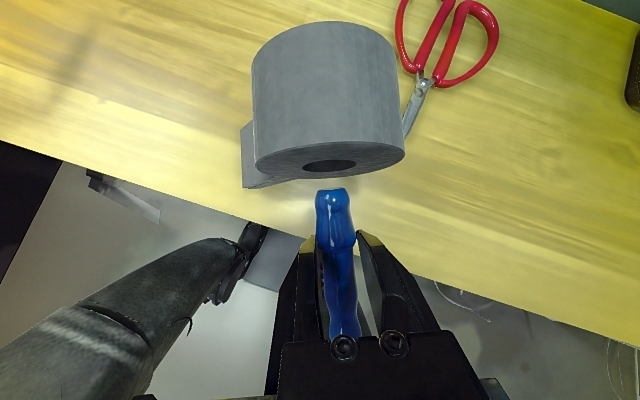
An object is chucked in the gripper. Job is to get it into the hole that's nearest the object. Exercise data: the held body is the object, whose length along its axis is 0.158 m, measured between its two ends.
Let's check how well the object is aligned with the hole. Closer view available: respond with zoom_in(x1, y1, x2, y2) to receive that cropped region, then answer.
zoom_in(240, 100, 460, 320)
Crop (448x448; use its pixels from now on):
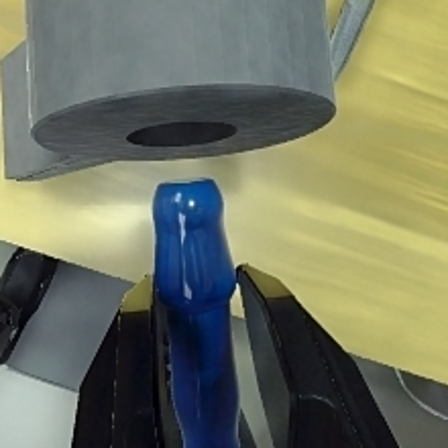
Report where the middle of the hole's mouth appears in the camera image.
(181, 135)
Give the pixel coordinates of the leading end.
(185, 180)
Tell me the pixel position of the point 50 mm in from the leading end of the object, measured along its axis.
(202, 363)
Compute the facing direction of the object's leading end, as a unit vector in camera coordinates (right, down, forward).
[-0.10, -0.99, -0.14]
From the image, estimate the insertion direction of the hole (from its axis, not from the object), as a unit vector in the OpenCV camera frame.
[-0.07, -0.99, 0.08]
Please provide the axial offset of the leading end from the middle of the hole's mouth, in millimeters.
10.8 mm
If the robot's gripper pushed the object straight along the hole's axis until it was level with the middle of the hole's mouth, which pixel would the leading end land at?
(182, 138)
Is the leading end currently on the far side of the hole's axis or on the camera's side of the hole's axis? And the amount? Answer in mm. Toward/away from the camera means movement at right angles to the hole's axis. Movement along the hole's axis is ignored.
Hard to tell from this view: somewhere between 1.0 mm to the camera's side and 10.0 mm to the far side. I'd look again from closer, or from another side.
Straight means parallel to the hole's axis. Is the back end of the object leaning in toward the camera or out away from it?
away
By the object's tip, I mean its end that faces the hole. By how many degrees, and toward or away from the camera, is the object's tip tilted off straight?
12.3 degrees, toward the camera.
